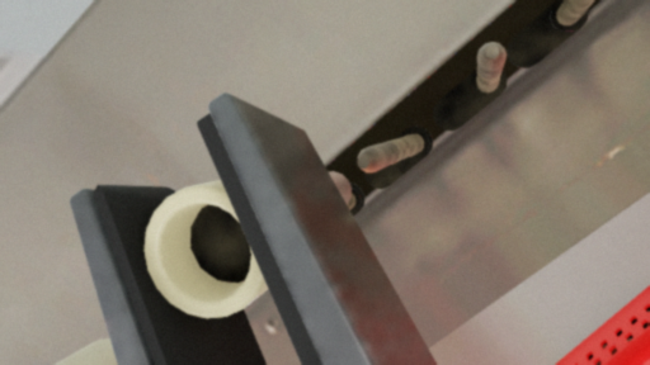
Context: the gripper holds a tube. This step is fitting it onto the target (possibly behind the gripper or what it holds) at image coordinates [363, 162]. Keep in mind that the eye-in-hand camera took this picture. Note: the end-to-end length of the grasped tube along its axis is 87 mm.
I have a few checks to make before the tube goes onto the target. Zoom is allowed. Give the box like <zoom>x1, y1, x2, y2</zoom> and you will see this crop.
<zoom>270, 130, 400, 260</zoom>
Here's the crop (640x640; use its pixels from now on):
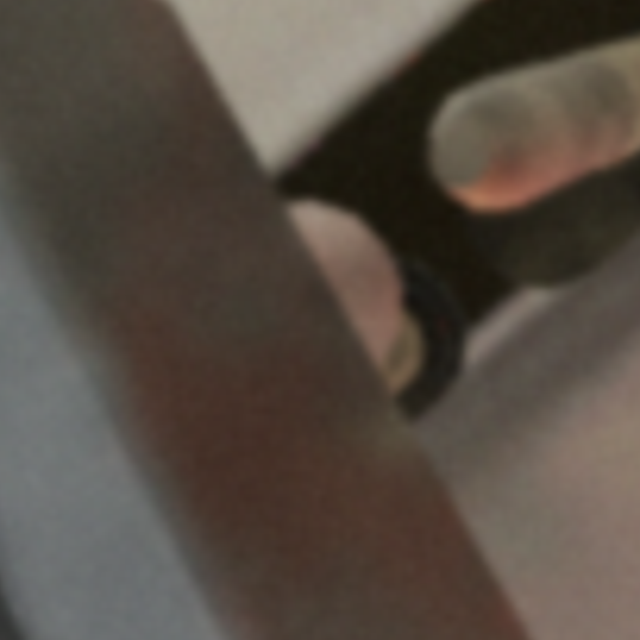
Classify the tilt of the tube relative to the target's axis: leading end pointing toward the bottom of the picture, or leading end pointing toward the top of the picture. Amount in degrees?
Can't tell exactly from this view: probably between 21° up and 17° down. A closer look or another angle would help.
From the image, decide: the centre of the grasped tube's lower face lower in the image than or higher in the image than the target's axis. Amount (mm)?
lower, 7.9 mm
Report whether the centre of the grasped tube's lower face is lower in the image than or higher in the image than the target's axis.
lower
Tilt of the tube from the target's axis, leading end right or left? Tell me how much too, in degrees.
Can't tell exactly from this view: somewhere between 23° left and 15° right. A closer look or another angle would help.
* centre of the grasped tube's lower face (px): (305, 300)
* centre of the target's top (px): (458, 158)
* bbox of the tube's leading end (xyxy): [210, 202, 401, 397]
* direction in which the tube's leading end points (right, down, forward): [0.25, -0.10, 0.96]
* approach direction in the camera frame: [0.26, -0.10, 0.96]
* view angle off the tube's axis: 15°
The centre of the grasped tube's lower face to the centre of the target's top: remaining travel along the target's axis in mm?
Hard to tell from nearly end-on: about 4 to 23 mm. A side view would settle it.
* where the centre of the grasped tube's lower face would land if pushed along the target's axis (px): (354, 276)
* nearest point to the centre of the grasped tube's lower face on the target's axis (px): (416, 173)
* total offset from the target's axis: 10.5 mm
